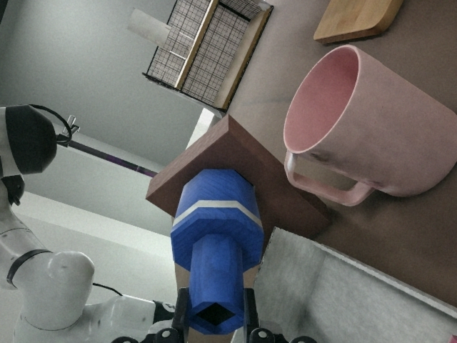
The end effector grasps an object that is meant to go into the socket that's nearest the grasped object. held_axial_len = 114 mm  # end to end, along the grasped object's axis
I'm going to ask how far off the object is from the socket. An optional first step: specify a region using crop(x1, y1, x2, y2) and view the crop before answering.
crop(70, 63, 350, 343)
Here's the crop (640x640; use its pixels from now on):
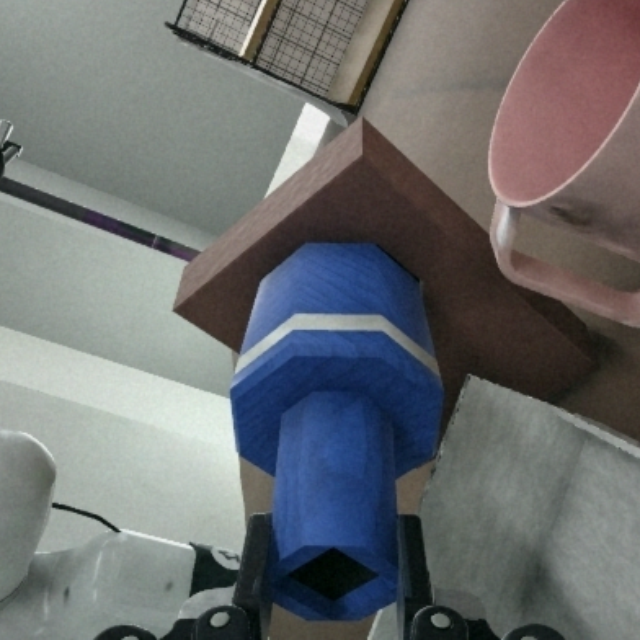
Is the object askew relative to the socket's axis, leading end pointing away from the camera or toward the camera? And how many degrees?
away, 5°
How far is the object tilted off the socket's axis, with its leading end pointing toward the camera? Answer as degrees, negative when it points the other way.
-5
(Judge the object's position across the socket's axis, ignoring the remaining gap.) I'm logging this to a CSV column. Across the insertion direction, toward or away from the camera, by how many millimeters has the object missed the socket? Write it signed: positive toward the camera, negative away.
3.3
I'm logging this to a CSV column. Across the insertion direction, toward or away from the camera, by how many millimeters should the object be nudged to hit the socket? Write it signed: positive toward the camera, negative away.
-3.3
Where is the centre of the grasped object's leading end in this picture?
(339, 306)
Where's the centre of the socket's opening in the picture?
(341, 306)
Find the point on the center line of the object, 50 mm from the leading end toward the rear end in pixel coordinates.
(337, 402)
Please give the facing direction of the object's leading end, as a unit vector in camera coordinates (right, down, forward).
[-0.01, -0.56, 0.83]
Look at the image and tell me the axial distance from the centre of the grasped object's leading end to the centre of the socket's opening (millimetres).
3.4 mm
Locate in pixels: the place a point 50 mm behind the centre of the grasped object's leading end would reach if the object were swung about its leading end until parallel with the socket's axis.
(336, 410)
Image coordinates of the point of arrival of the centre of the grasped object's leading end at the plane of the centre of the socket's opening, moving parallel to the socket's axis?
(339, 300)
